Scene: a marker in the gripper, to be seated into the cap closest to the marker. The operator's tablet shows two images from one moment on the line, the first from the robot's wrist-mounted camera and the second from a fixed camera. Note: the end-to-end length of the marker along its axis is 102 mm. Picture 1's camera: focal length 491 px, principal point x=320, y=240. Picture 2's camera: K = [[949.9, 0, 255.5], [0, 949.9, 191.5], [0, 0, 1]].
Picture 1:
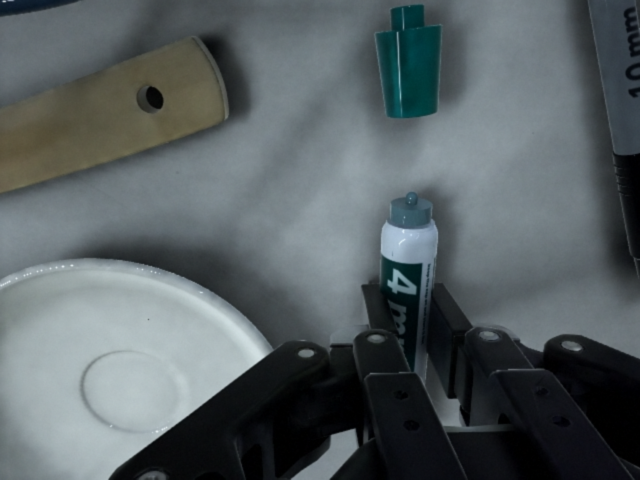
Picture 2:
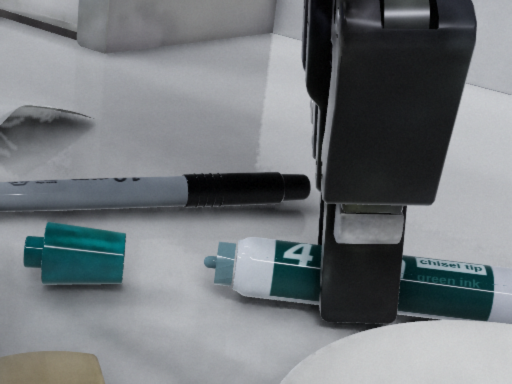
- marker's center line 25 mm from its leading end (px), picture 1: x=407, y=266

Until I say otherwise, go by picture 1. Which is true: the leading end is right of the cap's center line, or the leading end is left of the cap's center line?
left

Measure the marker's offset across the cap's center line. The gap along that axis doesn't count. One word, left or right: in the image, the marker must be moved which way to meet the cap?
right
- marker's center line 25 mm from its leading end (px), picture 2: x=288, y=271
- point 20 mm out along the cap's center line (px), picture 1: x=414, y=180
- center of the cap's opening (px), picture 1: x=411, y=113
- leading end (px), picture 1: x=412, y=191

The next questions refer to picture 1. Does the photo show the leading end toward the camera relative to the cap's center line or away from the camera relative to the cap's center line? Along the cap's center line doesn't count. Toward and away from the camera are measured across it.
toward

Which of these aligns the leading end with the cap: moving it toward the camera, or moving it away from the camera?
away

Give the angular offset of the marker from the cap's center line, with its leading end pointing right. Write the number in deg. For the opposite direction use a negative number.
+6.0

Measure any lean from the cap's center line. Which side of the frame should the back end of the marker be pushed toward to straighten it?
Right
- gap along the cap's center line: 23.0 mm
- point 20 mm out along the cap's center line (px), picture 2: x=193, y=263
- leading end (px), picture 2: x=203, y=261
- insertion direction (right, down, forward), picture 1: [-0.12, -0.92, -0.38]
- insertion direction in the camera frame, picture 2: [-0.99, -0.08, -0.12]
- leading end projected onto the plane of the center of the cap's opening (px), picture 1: x=408, y=114
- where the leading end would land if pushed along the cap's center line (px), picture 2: x=124, y=255
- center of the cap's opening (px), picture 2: x=124, y=258

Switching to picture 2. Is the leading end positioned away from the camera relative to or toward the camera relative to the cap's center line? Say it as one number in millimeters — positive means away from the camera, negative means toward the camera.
-1.7
